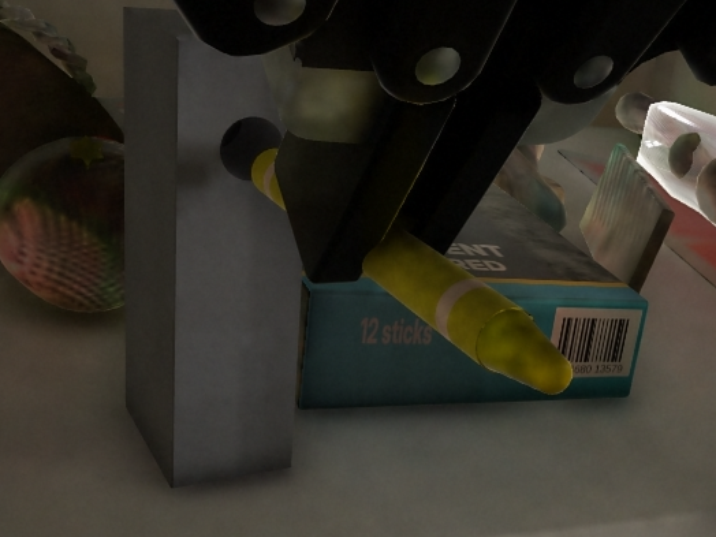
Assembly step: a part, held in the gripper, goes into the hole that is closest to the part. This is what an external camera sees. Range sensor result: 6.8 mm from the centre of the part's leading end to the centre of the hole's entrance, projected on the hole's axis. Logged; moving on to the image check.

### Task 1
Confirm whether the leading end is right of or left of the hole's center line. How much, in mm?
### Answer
right, 0.6 mm

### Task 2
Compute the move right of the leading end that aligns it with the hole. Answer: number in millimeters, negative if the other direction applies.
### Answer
-0.6

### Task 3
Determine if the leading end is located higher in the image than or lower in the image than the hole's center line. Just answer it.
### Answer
lower

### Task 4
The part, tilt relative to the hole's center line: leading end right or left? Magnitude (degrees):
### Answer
0°

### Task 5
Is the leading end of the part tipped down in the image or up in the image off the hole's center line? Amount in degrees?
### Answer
0°

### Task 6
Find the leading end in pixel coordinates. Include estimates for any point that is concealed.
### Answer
(270, 168)

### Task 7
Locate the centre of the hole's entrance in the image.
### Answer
(252, 149)

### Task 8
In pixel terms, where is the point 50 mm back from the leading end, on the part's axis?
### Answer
(404, 266)

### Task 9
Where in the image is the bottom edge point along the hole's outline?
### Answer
(255, 180)

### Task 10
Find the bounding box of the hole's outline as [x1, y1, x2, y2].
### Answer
[219, 116, 283, 180]

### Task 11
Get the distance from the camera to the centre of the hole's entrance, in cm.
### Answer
18.7 cm

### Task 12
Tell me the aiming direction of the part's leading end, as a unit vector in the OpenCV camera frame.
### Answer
[-0.51, -0.35, 0.79]

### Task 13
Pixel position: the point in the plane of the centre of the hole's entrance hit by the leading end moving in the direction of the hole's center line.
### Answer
(256, 158)
